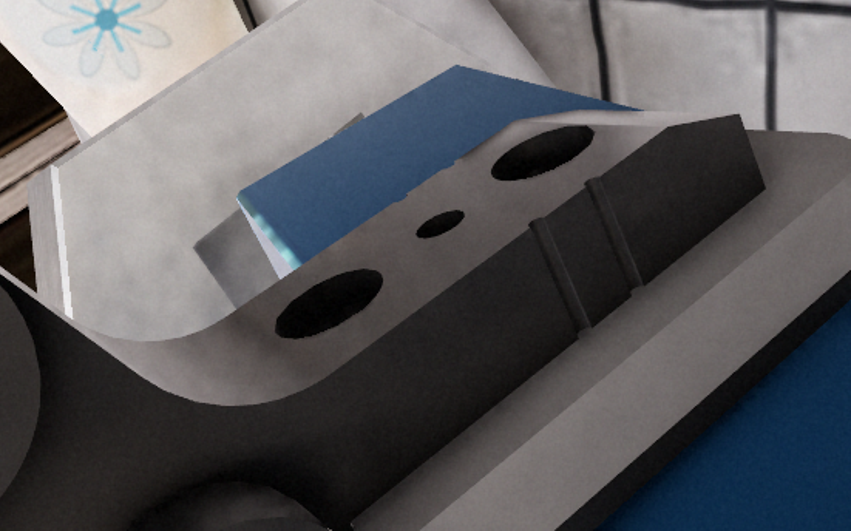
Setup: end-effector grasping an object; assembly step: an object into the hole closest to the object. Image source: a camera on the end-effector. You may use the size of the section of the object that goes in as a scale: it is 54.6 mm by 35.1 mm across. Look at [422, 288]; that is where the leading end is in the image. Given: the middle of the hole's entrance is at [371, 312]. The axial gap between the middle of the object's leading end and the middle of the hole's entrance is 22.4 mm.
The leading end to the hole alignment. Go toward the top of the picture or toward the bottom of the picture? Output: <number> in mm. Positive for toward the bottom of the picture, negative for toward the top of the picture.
4.3

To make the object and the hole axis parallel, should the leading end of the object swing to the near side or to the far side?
Near side

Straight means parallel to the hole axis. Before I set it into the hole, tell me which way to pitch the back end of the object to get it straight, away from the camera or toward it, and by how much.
Away from the camera by 5°

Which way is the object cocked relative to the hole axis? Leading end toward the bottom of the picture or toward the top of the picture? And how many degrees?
Up, 16°

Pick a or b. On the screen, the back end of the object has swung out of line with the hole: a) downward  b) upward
a

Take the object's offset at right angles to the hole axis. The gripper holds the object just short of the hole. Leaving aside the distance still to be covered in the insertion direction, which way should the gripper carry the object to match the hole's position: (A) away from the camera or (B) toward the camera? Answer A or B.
A

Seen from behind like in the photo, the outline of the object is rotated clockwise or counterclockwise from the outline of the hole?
clockwise

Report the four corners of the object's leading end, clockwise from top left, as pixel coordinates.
[229, 186], [452, 65], [590, 378], [395, 494]

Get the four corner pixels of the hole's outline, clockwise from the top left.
[186, 239], [361, 111], [534, 376], [381, 513]

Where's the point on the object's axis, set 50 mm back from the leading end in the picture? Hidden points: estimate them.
[581, 433]

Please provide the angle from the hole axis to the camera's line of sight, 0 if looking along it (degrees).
23°

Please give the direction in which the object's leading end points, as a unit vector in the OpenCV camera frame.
[-0.26, -0.23, 0.94]

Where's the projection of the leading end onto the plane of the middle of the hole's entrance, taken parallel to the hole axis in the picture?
[363, 285]

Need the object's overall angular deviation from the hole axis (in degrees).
17°
